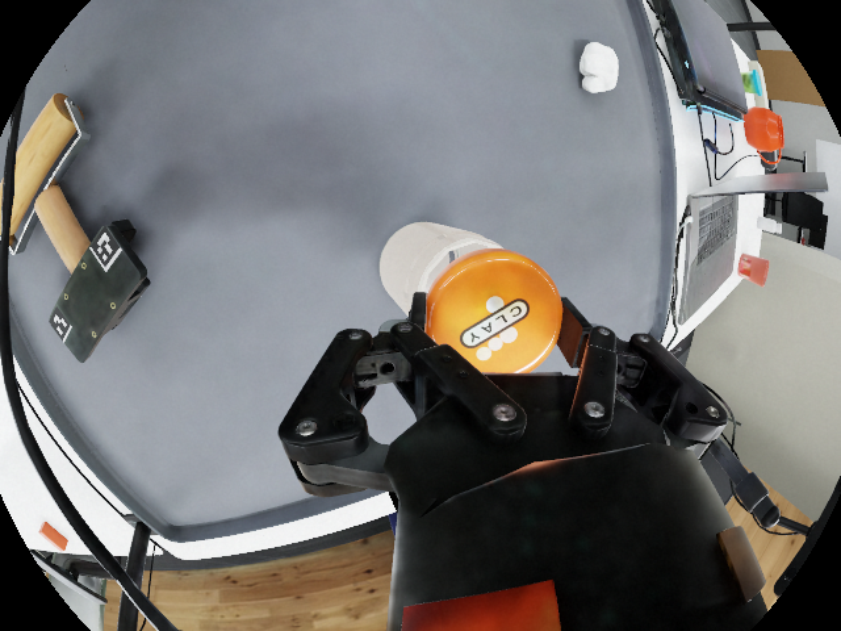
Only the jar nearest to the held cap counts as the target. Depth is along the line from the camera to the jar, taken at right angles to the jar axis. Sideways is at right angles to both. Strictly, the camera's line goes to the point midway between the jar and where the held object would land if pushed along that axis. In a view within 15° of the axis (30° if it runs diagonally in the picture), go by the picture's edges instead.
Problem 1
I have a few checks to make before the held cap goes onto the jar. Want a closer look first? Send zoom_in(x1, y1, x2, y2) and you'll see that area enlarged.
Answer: zoom_in(390, 220, 610, 440)
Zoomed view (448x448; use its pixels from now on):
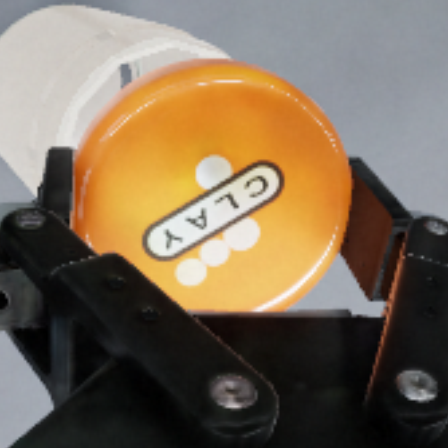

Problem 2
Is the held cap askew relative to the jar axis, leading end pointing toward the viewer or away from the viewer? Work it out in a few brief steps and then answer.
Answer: Leading end at (207, 194)
10 mm back along its center line: (214, 209)
If it were straight, that would be at (228, 209)
The difference has a component of 9.8 px toward the viewer
At about 3.03 px/mm, that's 9.8 / 3.03 = 3.2 mm
Its rear end leans asin(3.2 / 10) = 19° that way, so its leading end points away from the viewer
Answer: away

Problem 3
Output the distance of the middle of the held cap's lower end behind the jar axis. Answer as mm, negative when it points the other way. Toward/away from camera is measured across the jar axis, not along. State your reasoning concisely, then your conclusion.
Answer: Leading end at (207, 194), jar at (167, 155)
Gap along the axis ≈ 18.9 mm
Pushed straight on, it lands at (172, 171)
Its miss has a component of 12.8 px away from the viewer
Scale that way ≈ 2.89 px/mm
Offset = 12.8 / 2.89 = 4.4 mm
Answer: 4.4

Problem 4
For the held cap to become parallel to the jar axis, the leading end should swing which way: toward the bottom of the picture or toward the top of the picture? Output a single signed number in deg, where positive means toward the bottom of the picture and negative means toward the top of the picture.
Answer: 11

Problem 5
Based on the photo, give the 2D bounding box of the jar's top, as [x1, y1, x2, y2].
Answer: [59, 42, 259, 259]

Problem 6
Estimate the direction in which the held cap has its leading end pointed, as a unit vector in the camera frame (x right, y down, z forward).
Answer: [0.04, -0.36, 0.93]
